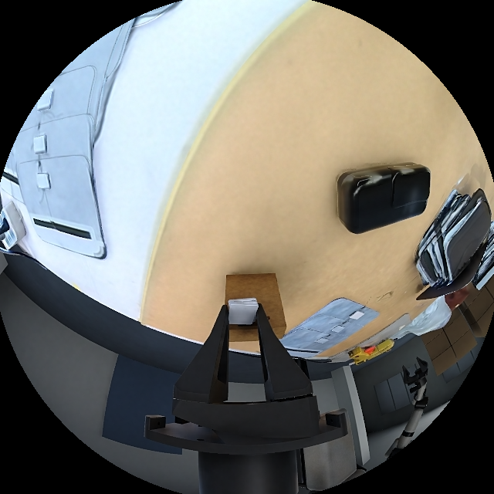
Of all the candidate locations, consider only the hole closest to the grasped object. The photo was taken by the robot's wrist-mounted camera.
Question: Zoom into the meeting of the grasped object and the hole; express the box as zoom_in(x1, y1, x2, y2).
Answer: zoom_in(200, 250, 300, 350)
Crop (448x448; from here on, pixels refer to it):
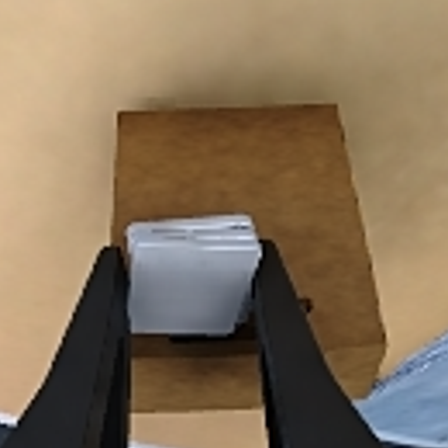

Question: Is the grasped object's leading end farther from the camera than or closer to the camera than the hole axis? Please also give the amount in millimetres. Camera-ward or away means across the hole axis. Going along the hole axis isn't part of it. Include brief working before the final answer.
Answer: Leading end at (193, 322), hole at (242, 320)
Gap along the axis ≈ 0.1 mm
Pushed straight in, it lands at (193, 323)
Its miss has a component of 3.0 px closer to the camera
Scale that way ≈ 4.35 px/mm
Offset = 3.0 / 4.35 = 0.7 mm
=> closer, 0.7 mm

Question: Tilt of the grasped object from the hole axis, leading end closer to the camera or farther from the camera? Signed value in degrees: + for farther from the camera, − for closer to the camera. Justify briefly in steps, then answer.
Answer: Leading end at (193, 322)
30 mm back along its center line: (192, 246)
If it were straight, that would be at (190, 237)
The difference has a component of 9.0 px closer to the camera
At about 4.9 px/mm, that's 9.0 / 4.9 = 1.8 mm
Its rear end leans asin(1.8 / 30) = 3° that way, so its leading end points farther from the camera
=> 3

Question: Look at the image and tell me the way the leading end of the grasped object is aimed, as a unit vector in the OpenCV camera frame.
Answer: [-0.01, 0.76, 0.65]

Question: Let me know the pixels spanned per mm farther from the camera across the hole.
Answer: 4.3
